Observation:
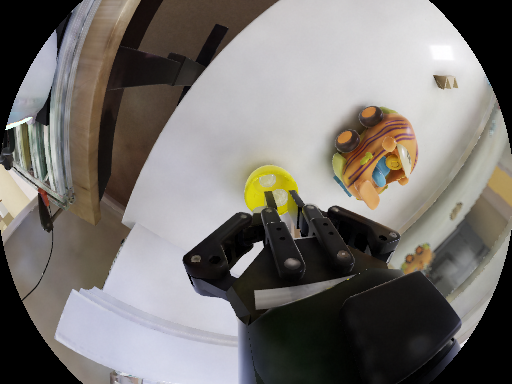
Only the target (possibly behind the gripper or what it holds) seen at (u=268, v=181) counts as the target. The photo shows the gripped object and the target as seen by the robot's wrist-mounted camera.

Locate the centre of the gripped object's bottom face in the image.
(278, 196)
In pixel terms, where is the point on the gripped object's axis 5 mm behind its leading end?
(279, 199)
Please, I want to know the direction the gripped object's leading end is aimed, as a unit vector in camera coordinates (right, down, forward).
[-0.07, -0.58, 0.81]
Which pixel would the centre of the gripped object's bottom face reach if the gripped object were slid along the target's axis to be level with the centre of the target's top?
(273, 179)
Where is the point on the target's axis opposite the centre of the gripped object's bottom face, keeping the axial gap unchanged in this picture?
(272, 198)
